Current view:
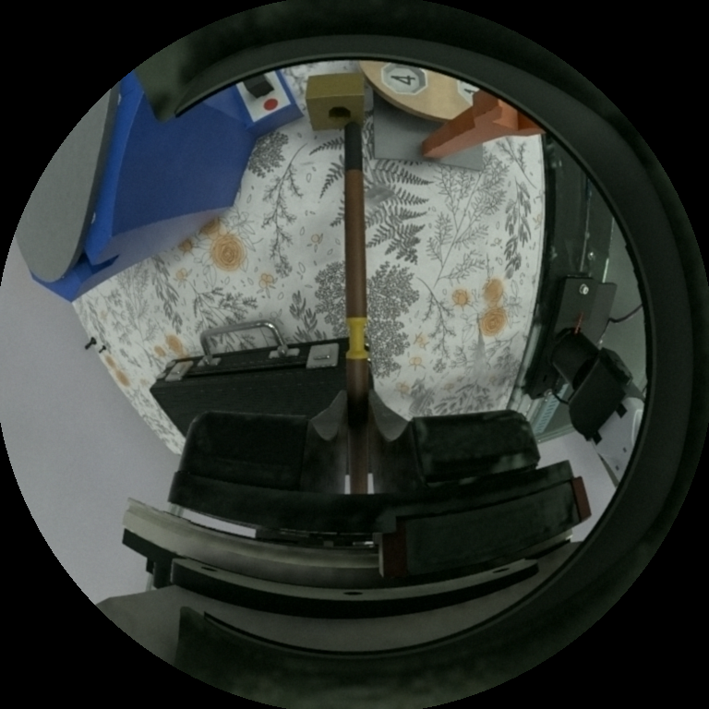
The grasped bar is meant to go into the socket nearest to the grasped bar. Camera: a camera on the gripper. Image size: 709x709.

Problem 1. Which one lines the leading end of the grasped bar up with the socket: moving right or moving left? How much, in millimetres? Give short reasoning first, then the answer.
Leading end at [352, 125], socket at [339, 114]
Gap along the axis ≈ 2.3 mm
Pushed straight in, it lands at [352, 123]
Its miss has a component of 13.4 px right
Scale that way ≈ 1.43 px/mm
Offset = 13.4 / 1.43 = 9.4 mm
Answer: 9.4 mm left
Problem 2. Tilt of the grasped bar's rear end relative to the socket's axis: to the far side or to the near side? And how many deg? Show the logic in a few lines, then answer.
Leading end at [352, 125]
50 mm back along its center line: [353, 174]
If it were straight, that would be at [354, 175]
The difference has a component of 0.3 px to the near side
At about 0.84 px/mm, that's 0.3 / 0.84 = 0.4 mm
Its rear end leans asin(0.4 / 50) = 0° that way
Answer: 0°
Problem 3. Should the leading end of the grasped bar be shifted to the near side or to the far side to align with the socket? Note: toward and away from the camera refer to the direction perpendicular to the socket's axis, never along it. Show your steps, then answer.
Leading end at [352, 125], socket at [339, 114]
Gap along the axis ≈ 2.3 mm
Pushed straight in, it lands at [352, 123]
Its miss has a component of 9.5 px to the far side
Scale that way ≈ 0.91 px/mm
Offset = 9.5 / 0.91 = 10.4 mm
Answer: near side
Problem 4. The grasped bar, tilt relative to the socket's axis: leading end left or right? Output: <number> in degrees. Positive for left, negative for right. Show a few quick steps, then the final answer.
Leading end at [352, 125]
50 mm back along its center line: [353, 174]
If it were straight, that would be at [354, 175]
The difference has a component of 0.6 px left
At about 1.58 px/mm, that's 0.6 / 1.58 = 0.4 mm
Its rear end leans asin(0.4 / 50) = 0° that way
Answer: 0
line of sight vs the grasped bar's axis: 43°
